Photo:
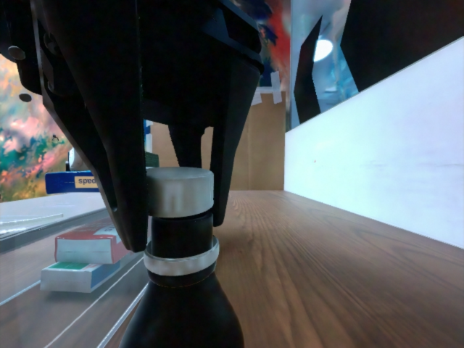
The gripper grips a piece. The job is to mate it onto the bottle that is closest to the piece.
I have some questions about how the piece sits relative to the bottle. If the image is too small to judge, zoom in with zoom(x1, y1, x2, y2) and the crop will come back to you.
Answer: zoom(100, 110, 240, 250)
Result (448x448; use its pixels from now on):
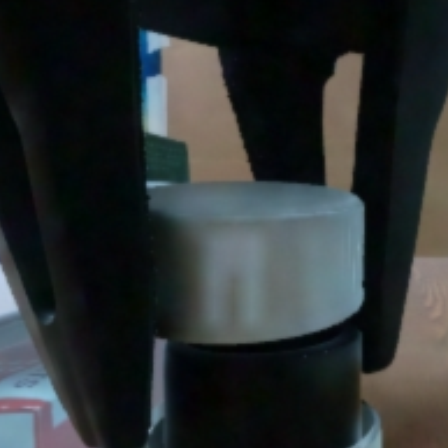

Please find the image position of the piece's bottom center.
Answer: (246,298)

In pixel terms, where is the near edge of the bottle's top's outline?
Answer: (268,359)

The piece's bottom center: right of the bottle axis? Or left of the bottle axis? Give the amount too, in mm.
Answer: Left, 2 mm

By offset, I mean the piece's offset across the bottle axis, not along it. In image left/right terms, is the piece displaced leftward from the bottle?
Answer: Yes

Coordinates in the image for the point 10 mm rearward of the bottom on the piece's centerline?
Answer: (246,223)

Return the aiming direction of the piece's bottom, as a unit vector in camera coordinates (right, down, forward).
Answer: [-0.05, 0.99, 0.16]

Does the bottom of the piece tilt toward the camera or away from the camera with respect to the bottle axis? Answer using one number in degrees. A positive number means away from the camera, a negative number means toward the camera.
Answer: 8

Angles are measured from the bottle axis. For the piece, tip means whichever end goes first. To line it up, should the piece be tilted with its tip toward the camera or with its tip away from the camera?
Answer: Tilt it 8° with its tip toward the camera.

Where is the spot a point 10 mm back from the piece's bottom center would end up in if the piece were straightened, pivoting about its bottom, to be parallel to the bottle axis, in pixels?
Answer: (246,222)

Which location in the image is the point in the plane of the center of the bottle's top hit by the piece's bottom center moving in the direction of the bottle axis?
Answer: (246,331)

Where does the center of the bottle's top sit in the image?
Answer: (266,332)

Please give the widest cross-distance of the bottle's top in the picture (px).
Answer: 199 px

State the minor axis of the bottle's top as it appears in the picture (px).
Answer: 47 px
